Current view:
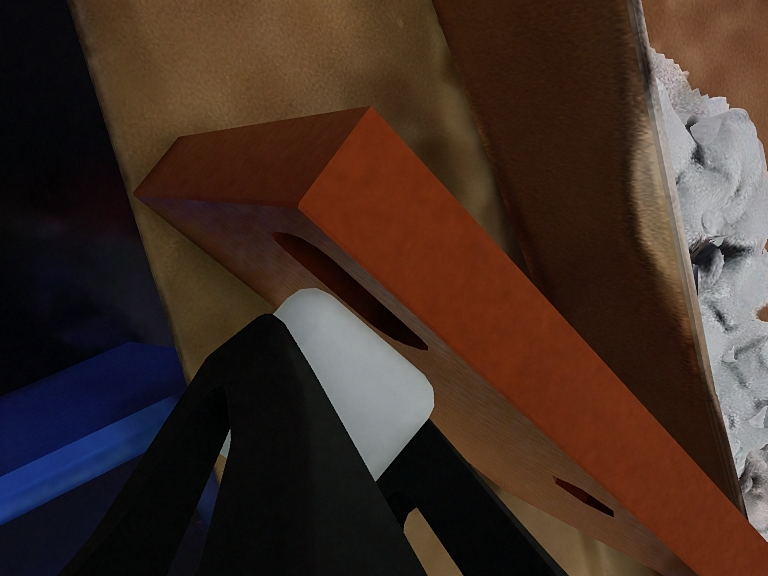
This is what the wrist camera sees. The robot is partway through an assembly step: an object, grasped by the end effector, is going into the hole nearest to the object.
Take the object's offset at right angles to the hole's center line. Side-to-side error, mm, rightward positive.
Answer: 7.3 mm
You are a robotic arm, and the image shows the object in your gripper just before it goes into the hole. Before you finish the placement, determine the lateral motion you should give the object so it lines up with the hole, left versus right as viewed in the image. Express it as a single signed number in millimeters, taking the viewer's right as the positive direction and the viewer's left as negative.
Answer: -7.3 mm
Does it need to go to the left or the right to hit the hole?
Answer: left
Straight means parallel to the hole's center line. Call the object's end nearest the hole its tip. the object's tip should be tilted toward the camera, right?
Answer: no
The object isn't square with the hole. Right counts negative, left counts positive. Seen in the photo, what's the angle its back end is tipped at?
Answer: 6°
